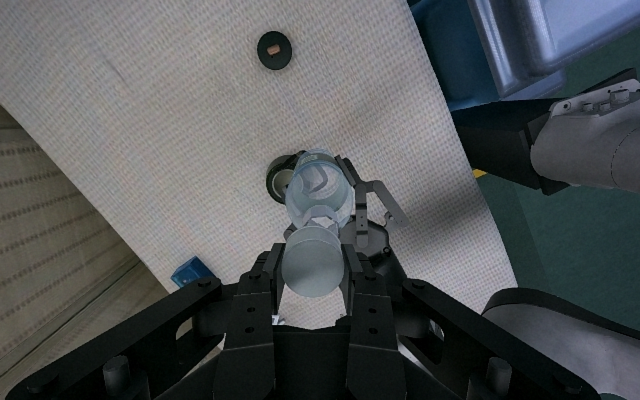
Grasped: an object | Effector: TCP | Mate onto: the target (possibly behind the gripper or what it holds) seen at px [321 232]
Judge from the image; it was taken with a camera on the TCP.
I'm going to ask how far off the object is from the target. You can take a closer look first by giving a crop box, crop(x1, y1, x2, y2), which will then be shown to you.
crop(260, 190, 380, 310)
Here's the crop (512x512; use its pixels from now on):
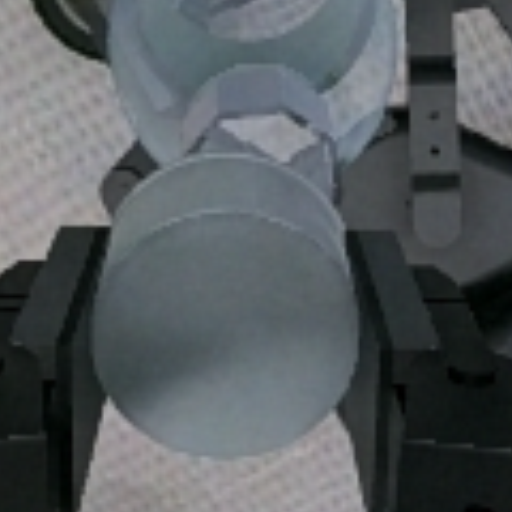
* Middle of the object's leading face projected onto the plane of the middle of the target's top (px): (227, 180)
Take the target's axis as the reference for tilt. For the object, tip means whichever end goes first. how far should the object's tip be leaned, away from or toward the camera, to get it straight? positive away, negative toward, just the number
-7°
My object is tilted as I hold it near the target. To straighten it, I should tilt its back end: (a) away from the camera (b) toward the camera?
a
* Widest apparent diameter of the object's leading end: 251 px
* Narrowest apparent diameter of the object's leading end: 236 px
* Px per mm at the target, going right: 6.3
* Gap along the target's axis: 28 mm
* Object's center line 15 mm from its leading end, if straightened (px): (225, 330)
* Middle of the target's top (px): (261, 182)
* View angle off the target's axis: 25 deg
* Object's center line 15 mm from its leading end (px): (226, 316)
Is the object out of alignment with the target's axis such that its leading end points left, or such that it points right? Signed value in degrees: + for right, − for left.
0
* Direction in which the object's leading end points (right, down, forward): [-0.02, -0.19, 0.98]
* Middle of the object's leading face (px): (226, 269)
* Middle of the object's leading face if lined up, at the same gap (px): (266, 271)
